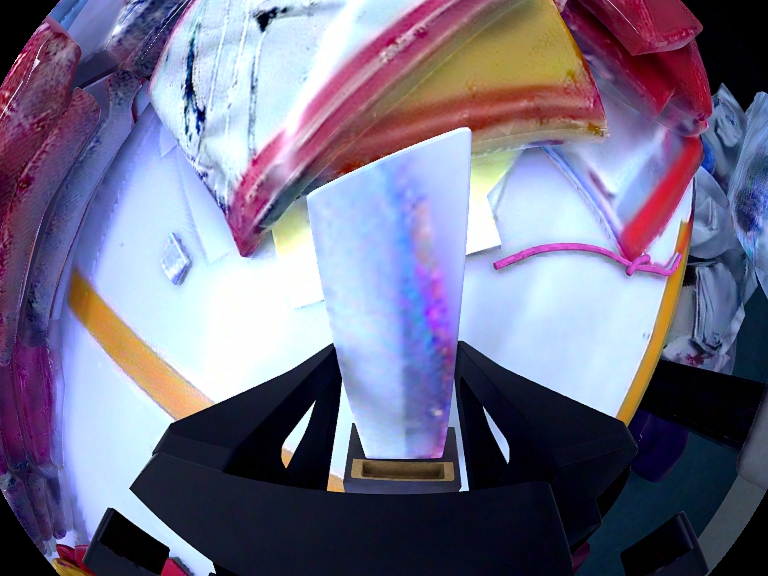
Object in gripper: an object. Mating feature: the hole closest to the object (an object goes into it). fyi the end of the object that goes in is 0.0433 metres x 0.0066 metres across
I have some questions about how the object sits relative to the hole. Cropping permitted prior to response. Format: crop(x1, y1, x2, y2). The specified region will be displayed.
crop(190, 136, 630, 576)
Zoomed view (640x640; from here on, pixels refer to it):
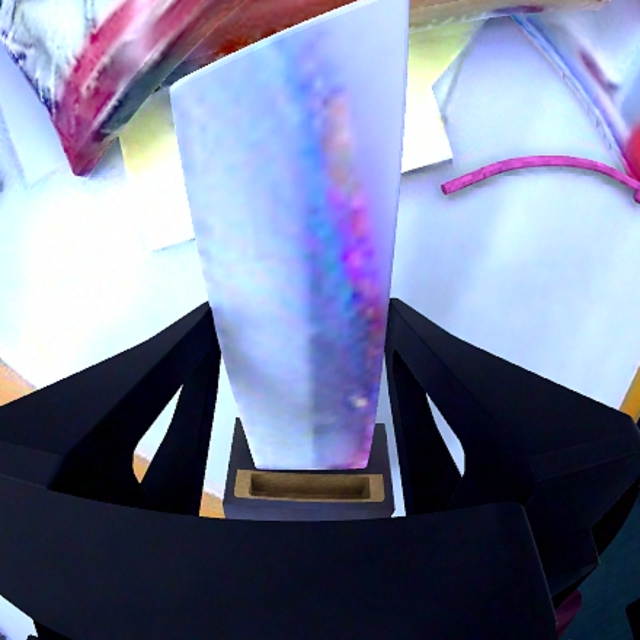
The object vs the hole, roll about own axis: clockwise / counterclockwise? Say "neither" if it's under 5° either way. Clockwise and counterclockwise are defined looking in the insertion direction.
neither
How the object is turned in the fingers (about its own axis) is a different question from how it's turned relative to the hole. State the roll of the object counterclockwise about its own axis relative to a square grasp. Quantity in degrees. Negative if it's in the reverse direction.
-0.4
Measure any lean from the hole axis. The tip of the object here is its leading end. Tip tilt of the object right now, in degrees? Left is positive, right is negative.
-4.4°
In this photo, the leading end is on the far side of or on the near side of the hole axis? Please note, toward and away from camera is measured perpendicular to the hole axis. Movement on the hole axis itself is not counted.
far side
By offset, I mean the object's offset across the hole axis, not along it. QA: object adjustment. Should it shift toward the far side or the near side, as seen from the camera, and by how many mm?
Near side, 7 mm
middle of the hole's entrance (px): (310, 487)
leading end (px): (311, 463)
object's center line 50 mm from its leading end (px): (311, 383)
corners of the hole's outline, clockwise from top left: (251, 473), (369, 477), (370, 499), (248, 495)
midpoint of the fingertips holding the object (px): (302, 319)
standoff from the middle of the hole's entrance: 8 mm
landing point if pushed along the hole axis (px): (309, 473)
